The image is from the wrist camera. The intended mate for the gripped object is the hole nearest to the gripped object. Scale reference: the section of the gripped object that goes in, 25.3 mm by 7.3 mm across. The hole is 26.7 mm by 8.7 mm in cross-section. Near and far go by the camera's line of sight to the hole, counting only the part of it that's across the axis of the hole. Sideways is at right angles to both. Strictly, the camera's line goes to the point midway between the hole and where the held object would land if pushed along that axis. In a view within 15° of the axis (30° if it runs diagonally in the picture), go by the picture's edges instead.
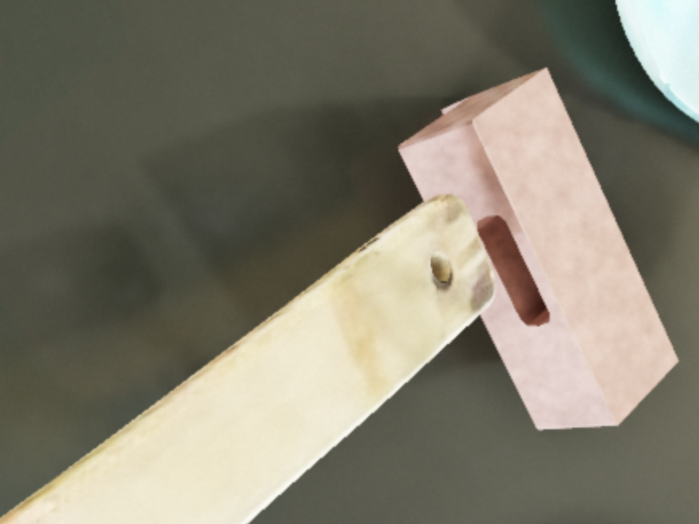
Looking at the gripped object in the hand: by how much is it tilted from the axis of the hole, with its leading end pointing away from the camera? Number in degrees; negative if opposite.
10

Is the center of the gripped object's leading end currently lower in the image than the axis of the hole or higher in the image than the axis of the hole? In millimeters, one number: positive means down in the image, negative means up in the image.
-10.1

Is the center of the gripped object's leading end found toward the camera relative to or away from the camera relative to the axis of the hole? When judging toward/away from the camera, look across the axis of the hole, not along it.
Toward
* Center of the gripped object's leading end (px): (472, 242)
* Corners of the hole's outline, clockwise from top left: (471, 220), (501, 212), (554, 323), (524, 328)
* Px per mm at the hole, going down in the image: 4.7
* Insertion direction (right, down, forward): [0.66, -0.53, 0.53]
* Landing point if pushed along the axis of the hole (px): (498, 222)
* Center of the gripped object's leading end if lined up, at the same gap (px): (488, 293)
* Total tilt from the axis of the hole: 10°
